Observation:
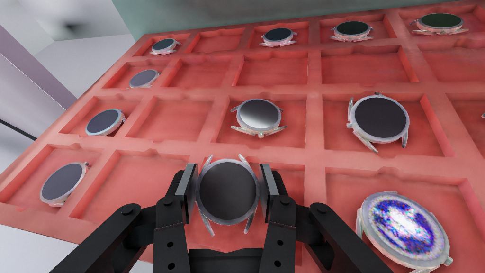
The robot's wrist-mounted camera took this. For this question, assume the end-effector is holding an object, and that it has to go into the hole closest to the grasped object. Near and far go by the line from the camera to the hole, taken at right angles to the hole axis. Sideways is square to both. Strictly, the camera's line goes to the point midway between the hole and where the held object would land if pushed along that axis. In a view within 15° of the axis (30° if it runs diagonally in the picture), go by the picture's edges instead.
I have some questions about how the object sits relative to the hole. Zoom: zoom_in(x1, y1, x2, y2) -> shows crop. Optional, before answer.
zoom_in(110, 23, 360, 273)
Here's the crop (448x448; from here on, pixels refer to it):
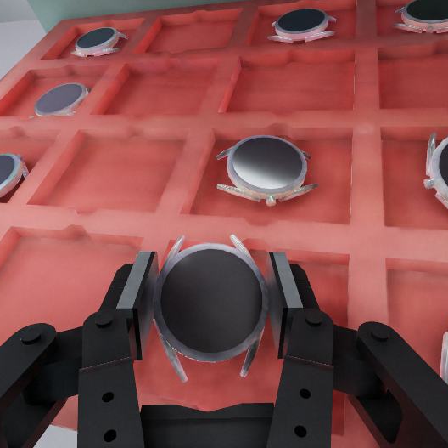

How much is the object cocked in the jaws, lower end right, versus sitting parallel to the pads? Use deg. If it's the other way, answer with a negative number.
-5.5

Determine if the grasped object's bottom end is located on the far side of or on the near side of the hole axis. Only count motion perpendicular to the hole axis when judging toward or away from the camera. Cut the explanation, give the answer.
far side

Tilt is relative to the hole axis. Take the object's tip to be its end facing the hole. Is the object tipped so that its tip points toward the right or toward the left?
Its tip points toward the left.

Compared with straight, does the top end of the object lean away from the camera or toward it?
toward

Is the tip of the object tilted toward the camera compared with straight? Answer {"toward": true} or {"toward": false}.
{"toward": false}

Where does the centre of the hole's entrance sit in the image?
[238, 317]

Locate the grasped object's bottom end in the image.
[210, 302]

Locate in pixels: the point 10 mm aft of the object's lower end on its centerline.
[212, 298]

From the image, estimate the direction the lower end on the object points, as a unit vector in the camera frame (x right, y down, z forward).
[-0.15, 0.42, 0.89]

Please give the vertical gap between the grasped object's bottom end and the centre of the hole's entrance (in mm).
12.2

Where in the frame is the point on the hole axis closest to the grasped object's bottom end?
[233, 305]

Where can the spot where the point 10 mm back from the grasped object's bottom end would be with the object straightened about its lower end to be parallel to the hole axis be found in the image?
[204, 292]
